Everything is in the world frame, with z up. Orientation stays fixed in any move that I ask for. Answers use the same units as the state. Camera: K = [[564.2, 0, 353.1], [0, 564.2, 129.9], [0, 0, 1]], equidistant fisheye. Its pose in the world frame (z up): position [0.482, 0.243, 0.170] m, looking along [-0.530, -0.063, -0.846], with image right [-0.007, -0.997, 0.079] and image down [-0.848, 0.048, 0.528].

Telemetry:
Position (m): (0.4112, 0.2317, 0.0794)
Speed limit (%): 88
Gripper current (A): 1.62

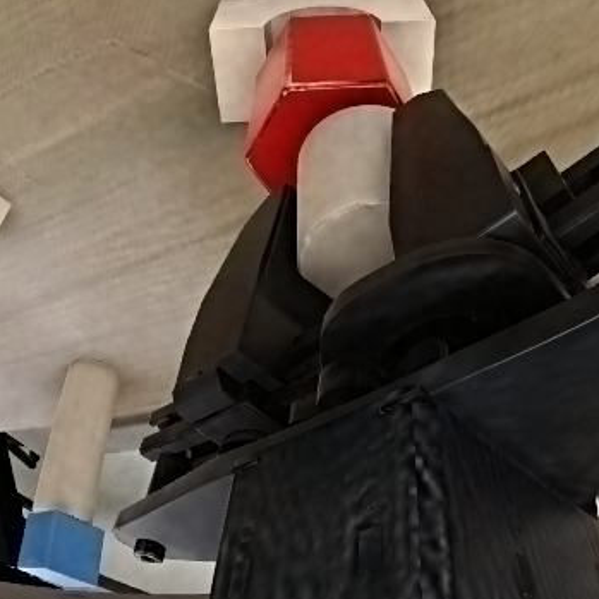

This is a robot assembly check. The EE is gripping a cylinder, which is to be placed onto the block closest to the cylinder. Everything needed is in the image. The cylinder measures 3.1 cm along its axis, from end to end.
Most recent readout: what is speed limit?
88%
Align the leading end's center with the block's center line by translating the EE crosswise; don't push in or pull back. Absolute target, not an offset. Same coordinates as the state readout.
(0.4101, 0.2375, 0.0794)
